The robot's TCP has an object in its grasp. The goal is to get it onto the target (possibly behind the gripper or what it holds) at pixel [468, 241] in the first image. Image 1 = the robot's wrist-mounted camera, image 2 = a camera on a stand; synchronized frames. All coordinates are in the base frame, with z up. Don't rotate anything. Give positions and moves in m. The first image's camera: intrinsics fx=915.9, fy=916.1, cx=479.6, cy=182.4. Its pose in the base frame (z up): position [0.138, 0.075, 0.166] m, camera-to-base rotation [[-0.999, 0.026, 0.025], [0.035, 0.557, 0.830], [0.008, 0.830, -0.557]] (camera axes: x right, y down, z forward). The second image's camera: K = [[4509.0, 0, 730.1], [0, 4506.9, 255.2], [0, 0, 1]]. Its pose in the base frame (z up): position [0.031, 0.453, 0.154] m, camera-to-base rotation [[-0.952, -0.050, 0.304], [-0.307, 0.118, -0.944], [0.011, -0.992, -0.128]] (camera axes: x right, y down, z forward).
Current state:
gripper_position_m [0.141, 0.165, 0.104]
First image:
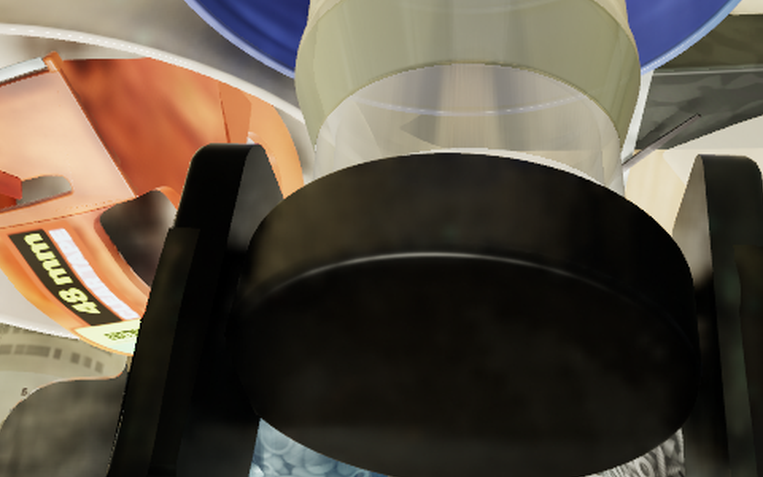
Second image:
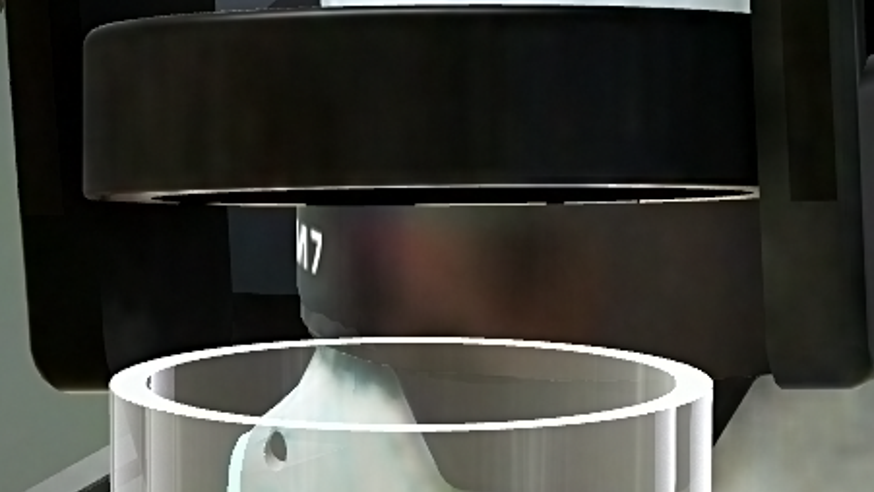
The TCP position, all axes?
[0.141, 0.165, 0.104]
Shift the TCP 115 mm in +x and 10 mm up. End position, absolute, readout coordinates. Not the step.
[0.256, 0.165, 0.114]
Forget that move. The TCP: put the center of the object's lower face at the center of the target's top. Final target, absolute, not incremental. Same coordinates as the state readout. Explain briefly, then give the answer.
Now at [0.141, 0.165, 0.104]
Move by [0.000, 0.007, -0.012]
x: 0.141 + 0.000 = 0.141
y: 0.165 + 0.007 = 0.172
z: 0.104 - 0.012 = 0.092
So: [0.141, 0.172, 0.092]
